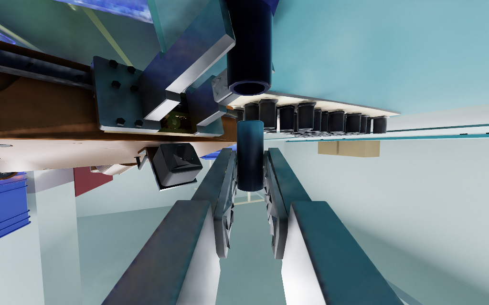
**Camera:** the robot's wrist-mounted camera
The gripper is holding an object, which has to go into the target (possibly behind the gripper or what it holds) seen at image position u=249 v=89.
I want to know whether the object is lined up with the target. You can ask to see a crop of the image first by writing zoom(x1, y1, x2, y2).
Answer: zoom(170, 30, 320, 180)
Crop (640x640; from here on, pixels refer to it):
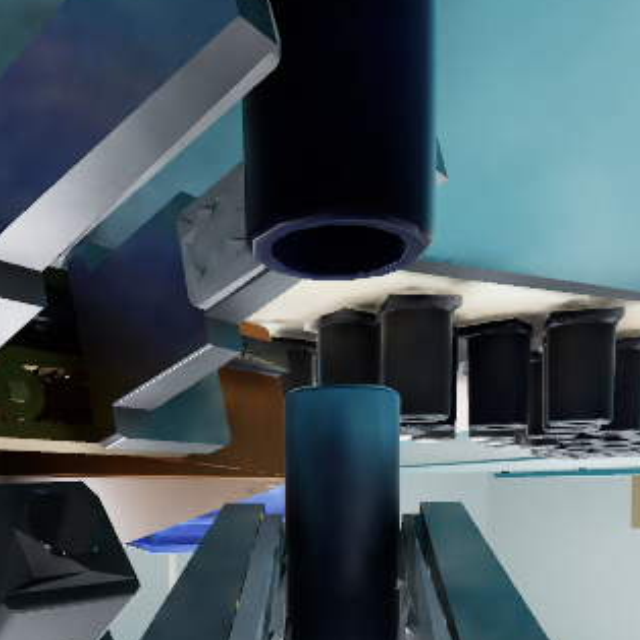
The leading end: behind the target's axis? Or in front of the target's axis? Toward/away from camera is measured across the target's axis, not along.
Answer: behind
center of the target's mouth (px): [338, 252]
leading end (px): [341, 393]
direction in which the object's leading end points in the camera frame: [0.00, -1.00, -0.04]
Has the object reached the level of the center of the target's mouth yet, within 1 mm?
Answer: no
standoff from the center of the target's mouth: 14 mm
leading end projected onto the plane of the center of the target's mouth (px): [341, 264]
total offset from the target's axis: 3 mm
